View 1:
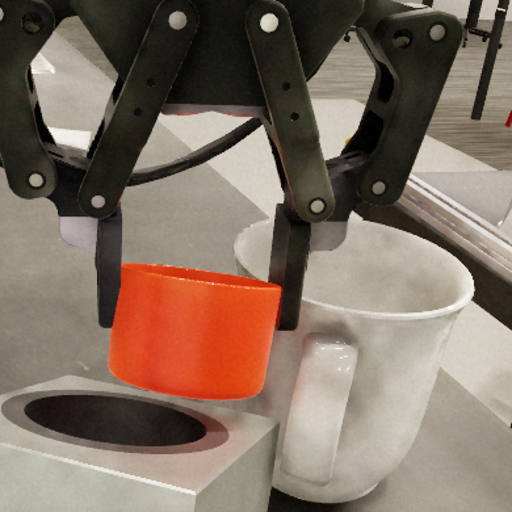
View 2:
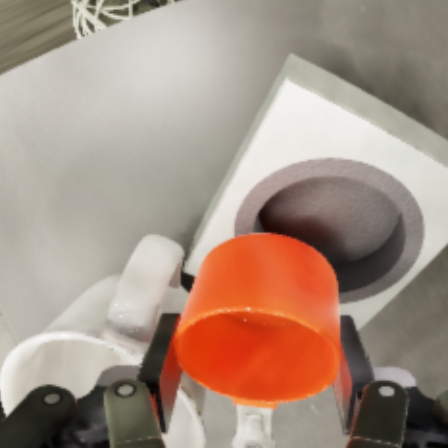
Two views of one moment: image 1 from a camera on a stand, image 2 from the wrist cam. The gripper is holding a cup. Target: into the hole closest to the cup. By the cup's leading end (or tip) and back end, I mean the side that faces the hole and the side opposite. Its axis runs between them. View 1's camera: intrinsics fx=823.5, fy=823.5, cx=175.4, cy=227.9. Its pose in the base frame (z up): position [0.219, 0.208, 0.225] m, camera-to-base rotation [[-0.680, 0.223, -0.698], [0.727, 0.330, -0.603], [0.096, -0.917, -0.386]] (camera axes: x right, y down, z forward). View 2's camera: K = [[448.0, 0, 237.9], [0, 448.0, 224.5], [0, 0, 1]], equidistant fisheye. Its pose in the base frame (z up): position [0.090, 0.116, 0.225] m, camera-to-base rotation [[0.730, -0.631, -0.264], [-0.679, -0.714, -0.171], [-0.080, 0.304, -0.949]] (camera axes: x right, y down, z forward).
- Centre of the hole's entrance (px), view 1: [116, 418]
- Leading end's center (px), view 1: [184, 382]
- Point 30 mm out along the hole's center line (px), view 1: [129, 321]
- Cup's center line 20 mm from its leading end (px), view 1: [192, 321]
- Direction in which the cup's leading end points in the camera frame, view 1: [-0.14, 0.99, 0.02]
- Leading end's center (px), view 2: [267, 282]
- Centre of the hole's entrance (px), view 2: [329, 241]
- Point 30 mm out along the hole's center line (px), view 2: [329, 304]
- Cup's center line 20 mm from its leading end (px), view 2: [261, 325]
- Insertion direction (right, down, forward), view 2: [0.15, -0.63, 0.76]
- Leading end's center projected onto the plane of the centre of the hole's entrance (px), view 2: [270, 262]
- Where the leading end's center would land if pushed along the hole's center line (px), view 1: [179, 415]
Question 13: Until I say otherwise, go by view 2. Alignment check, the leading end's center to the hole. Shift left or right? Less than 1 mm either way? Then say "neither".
Right
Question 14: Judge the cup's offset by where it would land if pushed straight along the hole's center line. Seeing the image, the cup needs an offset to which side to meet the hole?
The right
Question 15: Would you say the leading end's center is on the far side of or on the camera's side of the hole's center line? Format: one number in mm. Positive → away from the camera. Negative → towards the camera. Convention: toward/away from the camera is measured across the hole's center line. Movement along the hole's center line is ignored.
12.4
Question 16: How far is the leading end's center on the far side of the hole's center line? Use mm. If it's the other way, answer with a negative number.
12.4
